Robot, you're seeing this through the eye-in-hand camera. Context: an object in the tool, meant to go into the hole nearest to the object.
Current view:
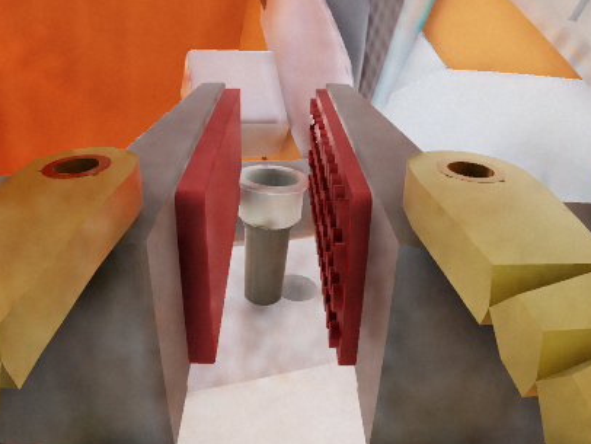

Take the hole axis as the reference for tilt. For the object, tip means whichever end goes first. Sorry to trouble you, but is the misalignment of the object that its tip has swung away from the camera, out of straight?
No
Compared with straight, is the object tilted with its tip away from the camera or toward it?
It's tilted with its tip toward the camera.
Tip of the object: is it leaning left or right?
Right.
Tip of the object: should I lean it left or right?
Left.
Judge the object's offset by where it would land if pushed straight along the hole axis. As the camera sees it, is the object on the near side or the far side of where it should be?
the near side
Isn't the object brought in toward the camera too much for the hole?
Yes
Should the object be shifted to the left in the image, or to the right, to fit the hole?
It should be shifted to the right.
